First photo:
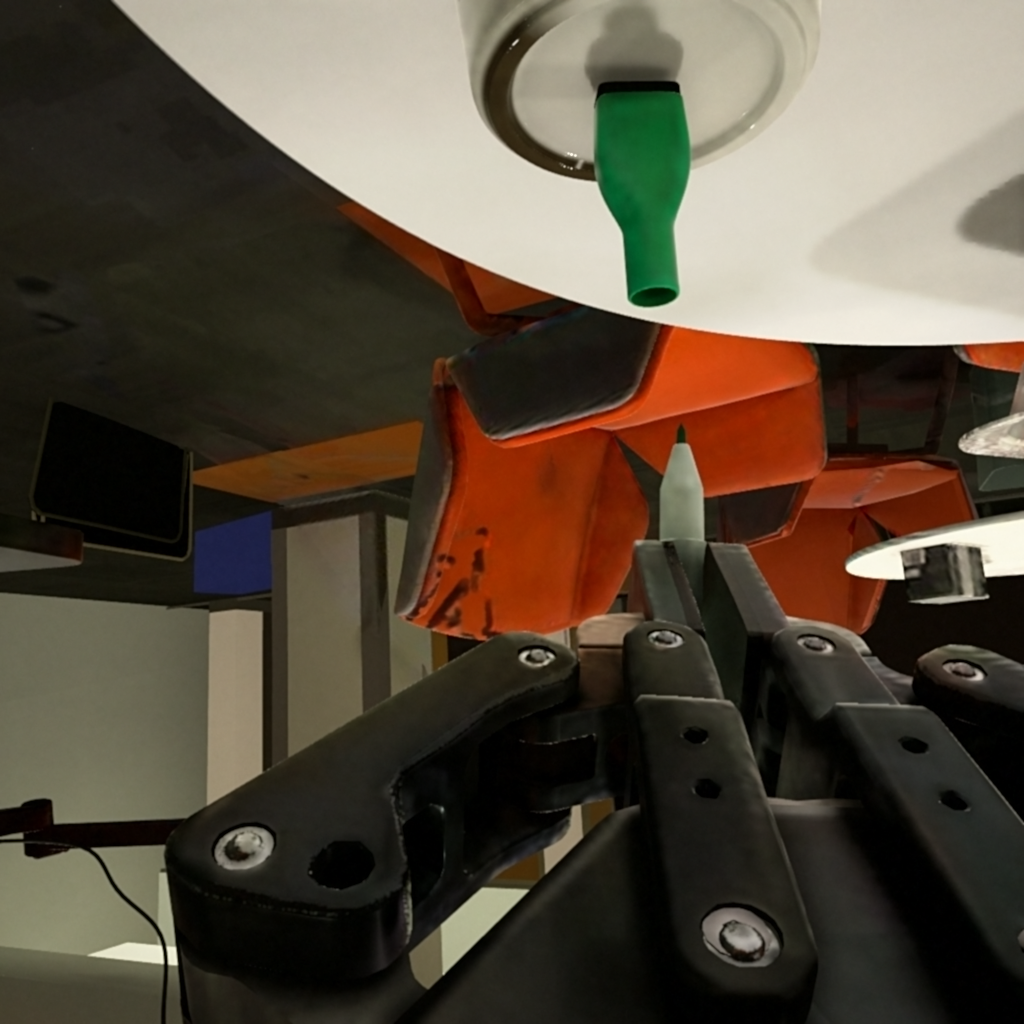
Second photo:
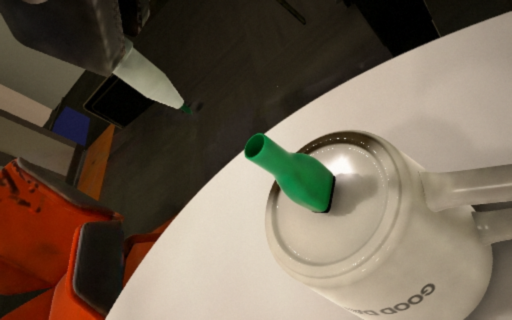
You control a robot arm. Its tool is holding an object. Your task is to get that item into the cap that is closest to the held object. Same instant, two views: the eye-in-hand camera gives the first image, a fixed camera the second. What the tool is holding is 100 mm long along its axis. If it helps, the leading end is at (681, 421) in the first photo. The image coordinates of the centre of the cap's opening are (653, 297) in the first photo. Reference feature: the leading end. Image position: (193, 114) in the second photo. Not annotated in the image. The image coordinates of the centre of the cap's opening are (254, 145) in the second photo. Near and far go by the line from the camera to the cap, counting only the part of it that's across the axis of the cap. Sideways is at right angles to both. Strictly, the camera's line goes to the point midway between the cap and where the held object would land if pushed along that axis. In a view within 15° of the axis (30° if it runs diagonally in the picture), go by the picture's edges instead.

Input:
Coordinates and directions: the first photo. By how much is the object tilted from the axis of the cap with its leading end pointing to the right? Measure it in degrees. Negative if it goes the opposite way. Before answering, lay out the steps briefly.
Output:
Leading end at (681, 421)
20 mm back along its center line: (681, 519)
If it were straight, that would be at (689, 519)
The difference has a component of 8.1 px to the left
At about 5.2 px/mm, that's 8.1 / 5.2 = 1.6 mm
Its tail end leans asin(1.6 / 20) = 5° that way, so its leading end points to the right
Answer: 5
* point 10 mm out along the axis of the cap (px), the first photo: (657, 342)
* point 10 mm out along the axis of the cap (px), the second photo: (234, 132)
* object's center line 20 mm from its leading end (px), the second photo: (137, 71)
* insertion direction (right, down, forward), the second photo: [0.67, 0.43, 0.61]
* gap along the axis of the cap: 27.0 mm
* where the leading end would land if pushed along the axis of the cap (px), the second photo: (253, 153)
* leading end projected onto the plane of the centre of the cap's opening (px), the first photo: (670, 295)
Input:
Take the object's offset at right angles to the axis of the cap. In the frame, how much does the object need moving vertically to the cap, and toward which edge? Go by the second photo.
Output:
2.7 mm, toward the top edge
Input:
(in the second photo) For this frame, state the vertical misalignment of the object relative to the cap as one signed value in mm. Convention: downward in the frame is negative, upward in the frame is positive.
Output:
-2.7 mm
